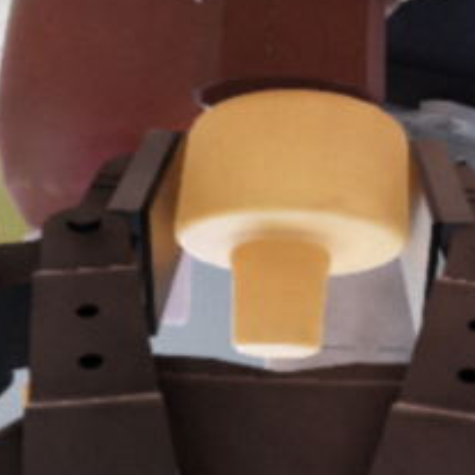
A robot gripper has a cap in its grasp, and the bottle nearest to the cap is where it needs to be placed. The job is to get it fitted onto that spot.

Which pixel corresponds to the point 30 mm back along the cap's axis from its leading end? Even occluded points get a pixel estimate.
(293, 296)

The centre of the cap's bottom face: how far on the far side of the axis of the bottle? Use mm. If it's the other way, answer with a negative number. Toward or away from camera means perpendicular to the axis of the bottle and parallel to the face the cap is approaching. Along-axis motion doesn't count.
2.6

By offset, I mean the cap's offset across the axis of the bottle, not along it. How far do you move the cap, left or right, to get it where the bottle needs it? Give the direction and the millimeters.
2.3 mm left

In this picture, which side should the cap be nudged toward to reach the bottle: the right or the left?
It should be nudged toward the left.

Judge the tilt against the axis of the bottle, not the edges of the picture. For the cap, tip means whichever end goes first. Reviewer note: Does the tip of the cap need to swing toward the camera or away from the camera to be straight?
The tip needs to swing 12° toward the camera.

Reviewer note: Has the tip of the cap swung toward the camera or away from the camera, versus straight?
The tip has swung 12° away from the camera.

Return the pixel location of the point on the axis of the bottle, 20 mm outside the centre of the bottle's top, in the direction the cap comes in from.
(282, 211)

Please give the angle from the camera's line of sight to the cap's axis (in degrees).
65°

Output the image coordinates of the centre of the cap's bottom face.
(298, 137)

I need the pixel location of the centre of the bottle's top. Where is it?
(287, 103)

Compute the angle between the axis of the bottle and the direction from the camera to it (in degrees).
75°

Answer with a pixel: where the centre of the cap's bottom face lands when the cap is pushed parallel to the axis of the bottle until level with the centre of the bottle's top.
(299, 107)
